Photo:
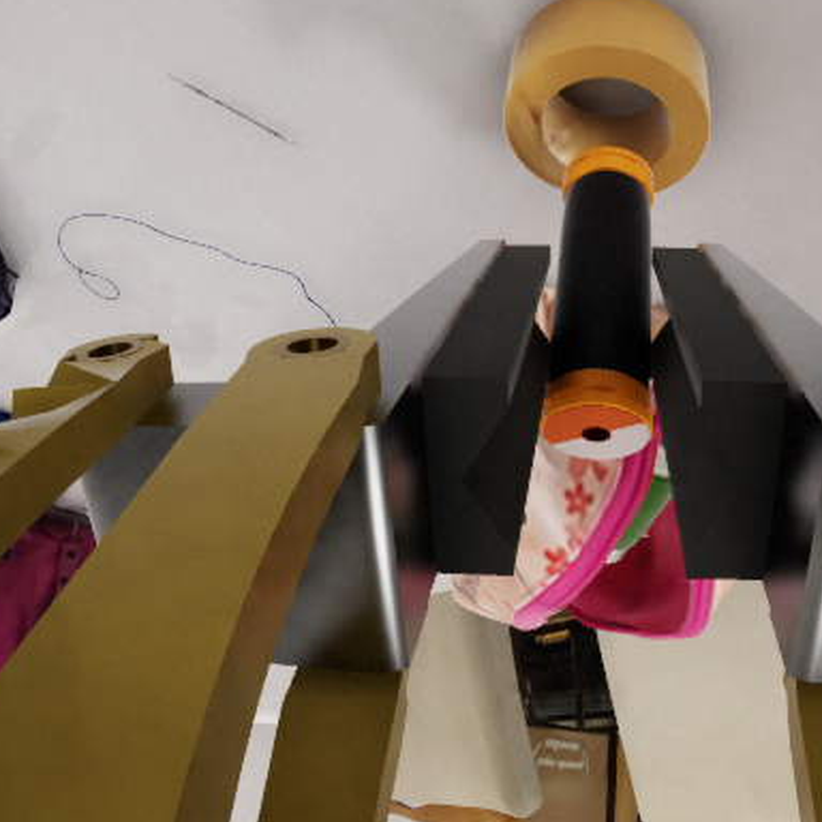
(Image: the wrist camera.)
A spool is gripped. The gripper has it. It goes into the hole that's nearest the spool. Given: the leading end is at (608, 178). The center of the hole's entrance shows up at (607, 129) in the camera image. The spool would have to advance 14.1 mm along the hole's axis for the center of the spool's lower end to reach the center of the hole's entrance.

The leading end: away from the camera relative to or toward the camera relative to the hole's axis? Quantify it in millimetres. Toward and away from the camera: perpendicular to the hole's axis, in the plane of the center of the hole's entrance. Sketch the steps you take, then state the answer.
Leading end at (608, 178), hole at (607, 129)
Gap along the axis ≈ 14.1 mm
Pushed straight in, it lands at (610, 131)
Its miss has a component of 1.7 px away from the camera
Scale that way ≈ 3.45 px/mm
Offset = 1.7 / 3.45 = 0.5 mm
Answer: Away, 0.5 mm
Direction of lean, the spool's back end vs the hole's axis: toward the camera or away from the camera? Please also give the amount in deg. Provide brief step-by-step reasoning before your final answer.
If it were straight, the spool would be seen about 46° from end-on
It's seen about 42° from end-on
Its back end leans 46 - 42 = 4° toward the camera, so its leading end points away from the camera
Answer: Toward, 4°
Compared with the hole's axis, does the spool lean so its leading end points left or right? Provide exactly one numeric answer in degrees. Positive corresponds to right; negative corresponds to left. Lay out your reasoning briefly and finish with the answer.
Leading end at (608, 178)
50 mm back along its center line: (598, 388)
If it were straight, that would be at (599, 399)
The difference has a component of 1.8 px left
At about 6.15 px/mm, that's 1.8 / 6.15 = 0.3 mm
Its back end leans asin(0.3 / 50) = 0° that way
Answer: 0
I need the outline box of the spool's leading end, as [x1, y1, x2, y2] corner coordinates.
[564, 145, 652, 209]
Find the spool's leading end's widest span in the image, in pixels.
89 px
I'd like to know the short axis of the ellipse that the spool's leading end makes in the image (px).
65 px
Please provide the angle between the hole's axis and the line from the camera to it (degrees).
42°
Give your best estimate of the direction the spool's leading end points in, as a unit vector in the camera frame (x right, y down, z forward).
[0.08, -0.88, 0.48]
